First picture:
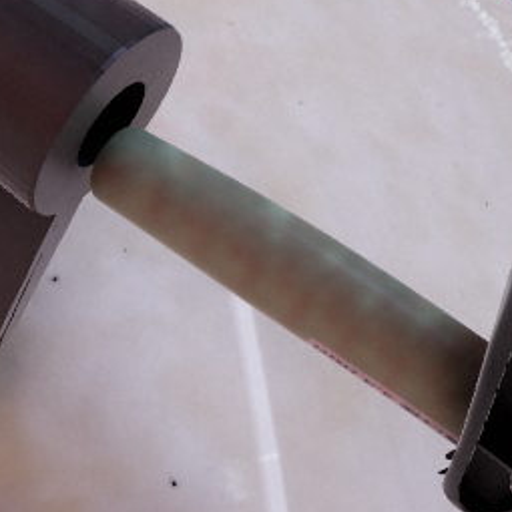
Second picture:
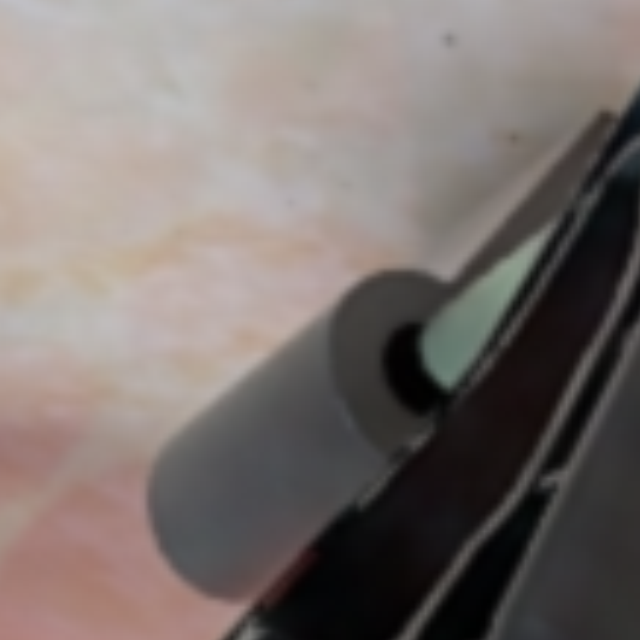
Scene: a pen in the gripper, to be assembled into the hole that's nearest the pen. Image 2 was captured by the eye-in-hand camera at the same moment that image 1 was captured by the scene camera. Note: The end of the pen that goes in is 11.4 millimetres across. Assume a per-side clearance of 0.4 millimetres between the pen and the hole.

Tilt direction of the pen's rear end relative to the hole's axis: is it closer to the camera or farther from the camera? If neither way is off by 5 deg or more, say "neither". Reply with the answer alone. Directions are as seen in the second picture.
Closer
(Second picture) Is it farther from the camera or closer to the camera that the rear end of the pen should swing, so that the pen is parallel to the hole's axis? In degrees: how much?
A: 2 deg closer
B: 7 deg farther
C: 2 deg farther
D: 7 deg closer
B
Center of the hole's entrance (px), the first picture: [112, 125]
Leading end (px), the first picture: [108, 157]
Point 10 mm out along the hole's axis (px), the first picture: [179, 176]
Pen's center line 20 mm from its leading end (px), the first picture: [254, 247]
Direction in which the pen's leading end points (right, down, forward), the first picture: [-0.80, -0.54, 0.27]
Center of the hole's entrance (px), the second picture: [425, 370]
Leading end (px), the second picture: [451, 354]
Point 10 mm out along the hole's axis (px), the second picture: [470, 339]
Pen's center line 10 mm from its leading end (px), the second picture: [491, 328]
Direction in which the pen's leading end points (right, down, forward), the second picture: [-0.44, 0.50, 0.74]
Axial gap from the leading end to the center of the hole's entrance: 1.7 mm
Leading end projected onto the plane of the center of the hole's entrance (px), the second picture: [444, 359]
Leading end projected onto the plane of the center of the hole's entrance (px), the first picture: [97, 148]
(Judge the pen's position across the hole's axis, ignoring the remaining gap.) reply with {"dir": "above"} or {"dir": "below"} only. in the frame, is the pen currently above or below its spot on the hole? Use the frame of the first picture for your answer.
{"dir": "below"}
